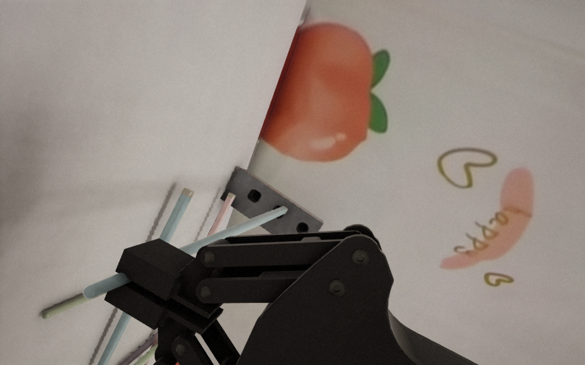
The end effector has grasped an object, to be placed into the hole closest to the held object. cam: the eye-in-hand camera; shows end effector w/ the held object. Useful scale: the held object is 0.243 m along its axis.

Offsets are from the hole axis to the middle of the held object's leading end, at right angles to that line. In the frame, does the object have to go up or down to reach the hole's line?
It has to go down in the frame.

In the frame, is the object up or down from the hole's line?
It's up from the line in the frame.

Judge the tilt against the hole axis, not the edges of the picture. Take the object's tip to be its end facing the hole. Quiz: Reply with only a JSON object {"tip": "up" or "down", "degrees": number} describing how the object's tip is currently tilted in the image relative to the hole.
{"tip": "up", "degrees": 2}

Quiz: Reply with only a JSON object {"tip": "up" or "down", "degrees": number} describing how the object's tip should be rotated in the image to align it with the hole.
{"tip": "down", "degrees": 2}

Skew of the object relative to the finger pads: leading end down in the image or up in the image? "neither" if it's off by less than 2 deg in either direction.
neither

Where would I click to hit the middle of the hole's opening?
[278, 212]

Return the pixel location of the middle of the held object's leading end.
[284, 209]

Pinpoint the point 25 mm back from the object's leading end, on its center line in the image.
[278, 212]

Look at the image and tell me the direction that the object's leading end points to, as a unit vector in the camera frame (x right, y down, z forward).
[0.19, -0.01, 0.98]

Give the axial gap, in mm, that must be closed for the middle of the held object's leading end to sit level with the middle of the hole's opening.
Hard to tell when looking along the axis: about 2 to 36 mm. A side view would help.

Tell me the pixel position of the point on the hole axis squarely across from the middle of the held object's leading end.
[277, 212]

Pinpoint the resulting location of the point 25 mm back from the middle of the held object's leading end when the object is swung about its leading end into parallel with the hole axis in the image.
[281, 211]
